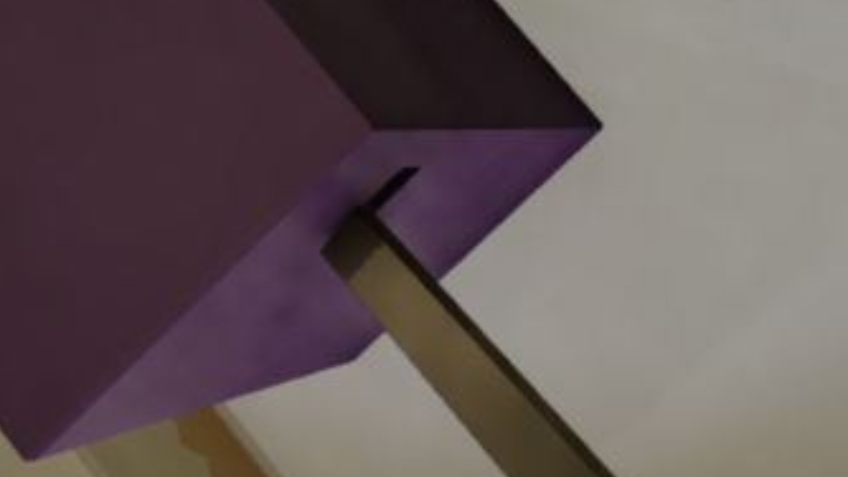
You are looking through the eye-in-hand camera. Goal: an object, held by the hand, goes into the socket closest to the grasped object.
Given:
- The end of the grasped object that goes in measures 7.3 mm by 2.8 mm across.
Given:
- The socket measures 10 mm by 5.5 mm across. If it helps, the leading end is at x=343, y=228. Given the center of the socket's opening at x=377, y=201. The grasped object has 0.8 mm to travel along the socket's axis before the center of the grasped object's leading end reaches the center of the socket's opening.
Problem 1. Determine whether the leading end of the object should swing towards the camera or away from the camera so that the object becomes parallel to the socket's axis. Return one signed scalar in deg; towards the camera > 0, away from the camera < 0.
11
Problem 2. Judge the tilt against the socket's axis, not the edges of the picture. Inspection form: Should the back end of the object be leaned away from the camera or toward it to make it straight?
The back end should be leaned 11° away from the camera.
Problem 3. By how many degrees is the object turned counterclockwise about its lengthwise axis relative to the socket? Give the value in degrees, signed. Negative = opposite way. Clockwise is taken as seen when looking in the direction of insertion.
7
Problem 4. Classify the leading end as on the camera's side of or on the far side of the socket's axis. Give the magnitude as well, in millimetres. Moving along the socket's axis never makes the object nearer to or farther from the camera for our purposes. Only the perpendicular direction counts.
camera's side, 3.6 mm
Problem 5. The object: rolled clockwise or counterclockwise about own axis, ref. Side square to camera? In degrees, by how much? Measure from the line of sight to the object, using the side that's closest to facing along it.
counterclockwise, 26°
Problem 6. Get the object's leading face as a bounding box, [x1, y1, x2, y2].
[317, 205, 370, 251]
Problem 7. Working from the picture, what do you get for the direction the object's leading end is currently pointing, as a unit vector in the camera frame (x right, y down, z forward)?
[-0.64, -0.69, 0.35]
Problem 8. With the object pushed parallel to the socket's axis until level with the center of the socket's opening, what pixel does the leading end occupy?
x=338, y=222
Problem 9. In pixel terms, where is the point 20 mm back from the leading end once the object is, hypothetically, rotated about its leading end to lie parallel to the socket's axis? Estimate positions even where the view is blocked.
x=477, y=390
